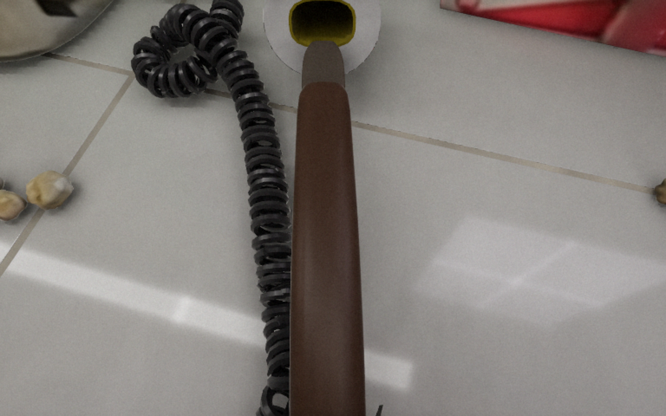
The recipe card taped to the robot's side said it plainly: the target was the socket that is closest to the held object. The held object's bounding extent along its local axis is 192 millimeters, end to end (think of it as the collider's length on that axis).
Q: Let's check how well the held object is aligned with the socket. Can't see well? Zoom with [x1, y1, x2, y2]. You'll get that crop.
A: [200, 0, 430, 230]
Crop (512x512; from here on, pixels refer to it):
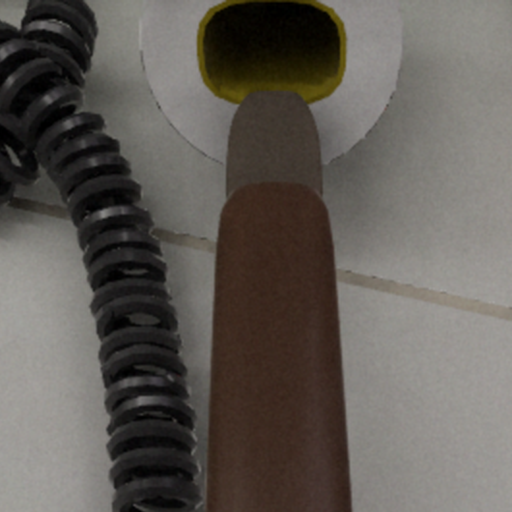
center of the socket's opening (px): (271, 53)
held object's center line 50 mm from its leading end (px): (276, 350)
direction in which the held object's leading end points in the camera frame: [-0.02, -0.90, 0.43]
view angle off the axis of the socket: 21°
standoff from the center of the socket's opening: 6 mm
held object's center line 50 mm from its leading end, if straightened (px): (266, 263)
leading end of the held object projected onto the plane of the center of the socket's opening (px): (273, 78)

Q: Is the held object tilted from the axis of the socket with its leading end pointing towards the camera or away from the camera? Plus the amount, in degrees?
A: towards, 19°

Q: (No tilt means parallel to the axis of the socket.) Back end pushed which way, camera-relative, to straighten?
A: Toward the camera.

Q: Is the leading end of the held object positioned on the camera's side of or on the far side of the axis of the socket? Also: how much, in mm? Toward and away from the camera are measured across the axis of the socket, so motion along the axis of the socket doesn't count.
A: far side, 4 mm

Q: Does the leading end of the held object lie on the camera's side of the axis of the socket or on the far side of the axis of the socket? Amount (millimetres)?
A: far side, 4 mm
